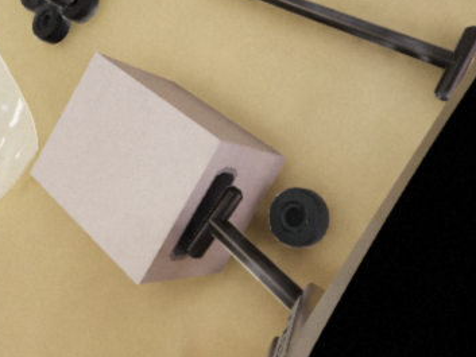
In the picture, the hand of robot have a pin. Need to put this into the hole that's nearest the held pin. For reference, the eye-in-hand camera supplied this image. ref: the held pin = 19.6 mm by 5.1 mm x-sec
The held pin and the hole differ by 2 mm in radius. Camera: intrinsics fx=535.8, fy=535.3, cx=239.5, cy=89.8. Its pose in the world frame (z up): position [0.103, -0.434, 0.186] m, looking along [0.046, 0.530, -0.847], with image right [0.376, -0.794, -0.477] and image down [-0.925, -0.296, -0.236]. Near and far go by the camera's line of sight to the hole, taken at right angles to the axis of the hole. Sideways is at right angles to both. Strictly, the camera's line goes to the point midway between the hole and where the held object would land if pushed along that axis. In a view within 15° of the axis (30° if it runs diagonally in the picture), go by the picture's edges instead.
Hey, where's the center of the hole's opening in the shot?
(204, 214)

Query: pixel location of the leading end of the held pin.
(208, 216)

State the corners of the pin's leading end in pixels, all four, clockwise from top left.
(226, 180), (236, 185), (191, 251), (180, 248)

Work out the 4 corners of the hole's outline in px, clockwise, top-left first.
(218, 171), (237, 174), (191, 254), (169, 256)

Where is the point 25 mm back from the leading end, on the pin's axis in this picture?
(280, 284)

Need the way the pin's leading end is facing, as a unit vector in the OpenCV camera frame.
[-0.65, -0.44, 0.63]

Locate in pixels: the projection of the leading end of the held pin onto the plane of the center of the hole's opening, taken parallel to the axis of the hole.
(205, 213)

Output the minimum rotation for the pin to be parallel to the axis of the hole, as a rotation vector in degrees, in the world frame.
[7, -1, 1]

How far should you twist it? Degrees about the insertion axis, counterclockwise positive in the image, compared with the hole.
+6.2

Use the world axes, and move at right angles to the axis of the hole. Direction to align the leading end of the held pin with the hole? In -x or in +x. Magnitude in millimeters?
-x, 0.2 mm

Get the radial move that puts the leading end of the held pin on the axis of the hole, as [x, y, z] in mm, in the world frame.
[-0.2, 0.0, 0.3]

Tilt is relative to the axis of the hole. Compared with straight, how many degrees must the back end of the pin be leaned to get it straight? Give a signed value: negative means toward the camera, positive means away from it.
+6.1°

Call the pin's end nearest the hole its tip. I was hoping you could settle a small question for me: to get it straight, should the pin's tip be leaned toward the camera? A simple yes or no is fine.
Yes
